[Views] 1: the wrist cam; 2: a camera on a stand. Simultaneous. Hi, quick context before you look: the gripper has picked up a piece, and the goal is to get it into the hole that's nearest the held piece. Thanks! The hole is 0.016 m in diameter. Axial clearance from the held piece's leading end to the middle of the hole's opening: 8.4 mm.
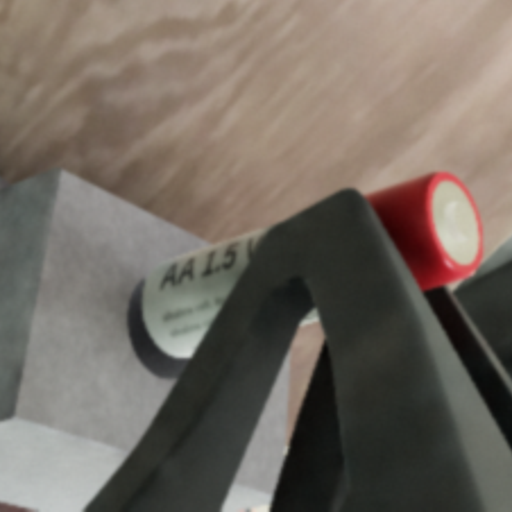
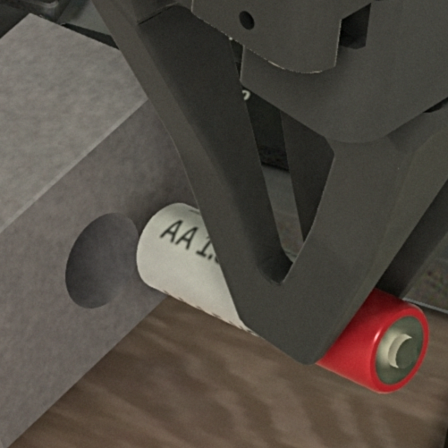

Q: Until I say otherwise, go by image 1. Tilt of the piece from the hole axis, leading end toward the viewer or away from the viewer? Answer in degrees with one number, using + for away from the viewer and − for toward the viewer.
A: 0.5
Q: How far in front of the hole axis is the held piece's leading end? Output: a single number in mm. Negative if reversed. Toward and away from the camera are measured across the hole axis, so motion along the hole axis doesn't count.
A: 7
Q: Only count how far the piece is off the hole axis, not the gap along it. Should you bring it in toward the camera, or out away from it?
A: Out away from it
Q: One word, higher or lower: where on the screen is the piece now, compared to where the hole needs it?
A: higher
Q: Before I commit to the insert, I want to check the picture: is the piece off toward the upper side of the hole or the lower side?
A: It's off toward the upper side in the picture.
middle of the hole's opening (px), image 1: [166, 324]
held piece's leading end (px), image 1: [174, 309]
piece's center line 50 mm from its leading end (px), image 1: [464, 219]
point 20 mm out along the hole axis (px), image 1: [267, 294]
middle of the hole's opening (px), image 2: [102, 260]
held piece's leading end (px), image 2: [165, 244]
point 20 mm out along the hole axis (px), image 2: [191, 303]
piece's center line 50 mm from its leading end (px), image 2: [406, 353]
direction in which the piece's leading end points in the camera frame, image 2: [-0.70, -0.28, 0.66]
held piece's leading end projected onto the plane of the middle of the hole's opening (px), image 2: [128, 226]
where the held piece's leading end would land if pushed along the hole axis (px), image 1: [132, 322]
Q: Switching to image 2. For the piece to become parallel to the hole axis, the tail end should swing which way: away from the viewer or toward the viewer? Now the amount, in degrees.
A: toward, 0.1°
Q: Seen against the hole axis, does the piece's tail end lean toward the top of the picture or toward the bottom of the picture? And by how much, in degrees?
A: up, 0.5°
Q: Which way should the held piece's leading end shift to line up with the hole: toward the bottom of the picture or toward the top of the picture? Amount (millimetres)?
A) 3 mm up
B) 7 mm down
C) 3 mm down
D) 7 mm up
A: B
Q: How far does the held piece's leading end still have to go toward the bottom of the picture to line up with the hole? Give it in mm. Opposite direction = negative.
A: 7
